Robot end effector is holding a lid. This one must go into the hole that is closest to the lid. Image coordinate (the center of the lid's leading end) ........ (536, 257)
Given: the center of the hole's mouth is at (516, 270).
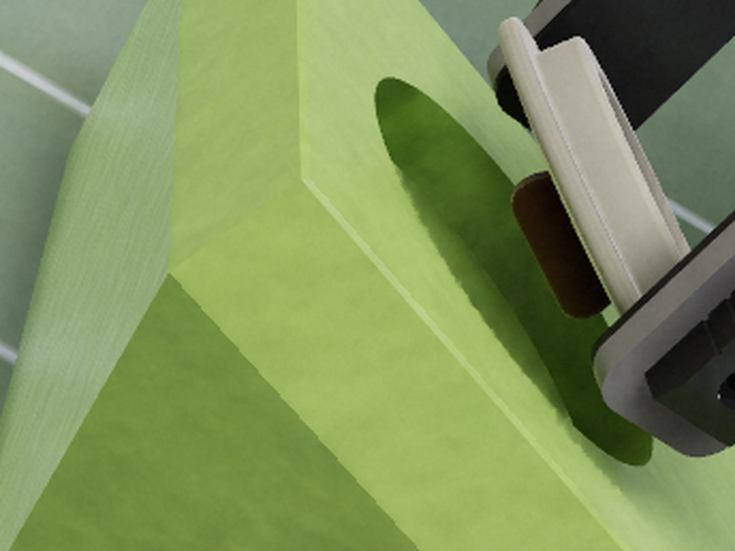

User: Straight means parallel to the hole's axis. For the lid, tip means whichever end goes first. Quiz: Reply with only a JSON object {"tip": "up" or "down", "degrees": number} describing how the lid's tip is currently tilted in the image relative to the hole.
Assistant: {"tip": "up", "degrees": 9.0}
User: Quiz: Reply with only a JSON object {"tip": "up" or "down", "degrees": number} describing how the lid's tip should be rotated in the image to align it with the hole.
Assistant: {"tip": "down", "degrees": 9.0}
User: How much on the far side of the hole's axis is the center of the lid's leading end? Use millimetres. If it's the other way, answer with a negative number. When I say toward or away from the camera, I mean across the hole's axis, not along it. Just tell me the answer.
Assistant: -5.0
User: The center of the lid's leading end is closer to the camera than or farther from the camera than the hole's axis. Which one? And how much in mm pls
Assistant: Closer, 5.0 mm
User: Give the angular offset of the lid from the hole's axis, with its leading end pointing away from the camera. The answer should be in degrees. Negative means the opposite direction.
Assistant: -8.3
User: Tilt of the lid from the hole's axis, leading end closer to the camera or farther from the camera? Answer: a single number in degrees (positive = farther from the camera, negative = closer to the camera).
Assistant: -8.3
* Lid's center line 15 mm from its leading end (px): (637, 209)
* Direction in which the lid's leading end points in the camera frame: [-0.90, 0.43, 0.04]
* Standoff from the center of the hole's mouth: 4.3 mm
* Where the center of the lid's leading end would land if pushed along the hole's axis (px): (510, 275)
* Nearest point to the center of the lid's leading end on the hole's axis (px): (542, 252)
